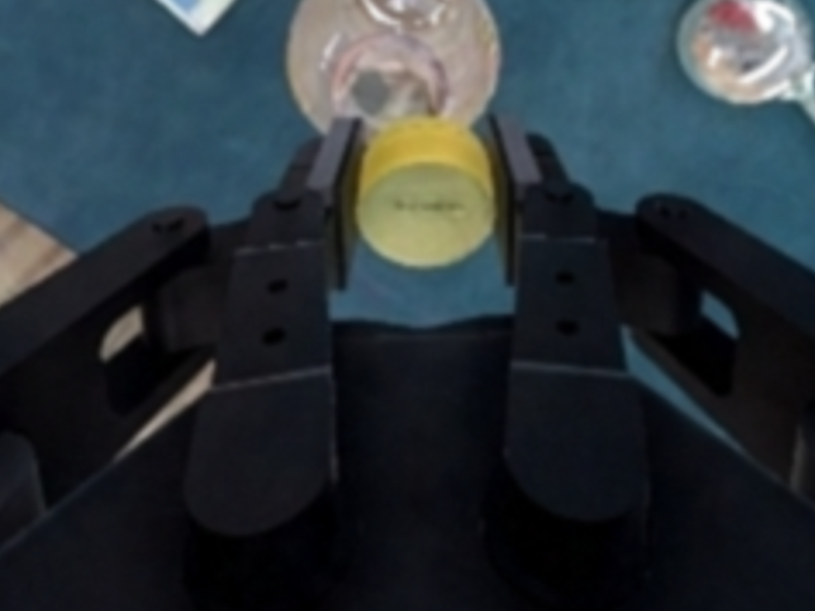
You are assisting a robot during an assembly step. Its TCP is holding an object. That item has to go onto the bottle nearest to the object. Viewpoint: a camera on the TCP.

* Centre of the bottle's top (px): (385, 109)
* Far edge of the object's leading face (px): (421, 216)
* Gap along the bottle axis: 5.3 mm
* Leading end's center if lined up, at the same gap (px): (384, 117)
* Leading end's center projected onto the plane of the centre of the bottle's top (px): (425, 158)

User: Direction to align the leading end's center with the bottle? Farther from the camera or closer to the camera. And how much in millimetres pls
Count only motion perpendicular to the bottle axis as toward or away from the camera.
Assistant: 12.2 mm closer

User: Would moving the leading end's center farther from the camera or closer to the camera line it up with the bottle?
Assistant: Closer

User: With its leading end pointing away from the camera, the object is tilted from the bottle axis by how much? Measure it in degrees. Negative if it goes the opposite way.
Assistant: -13
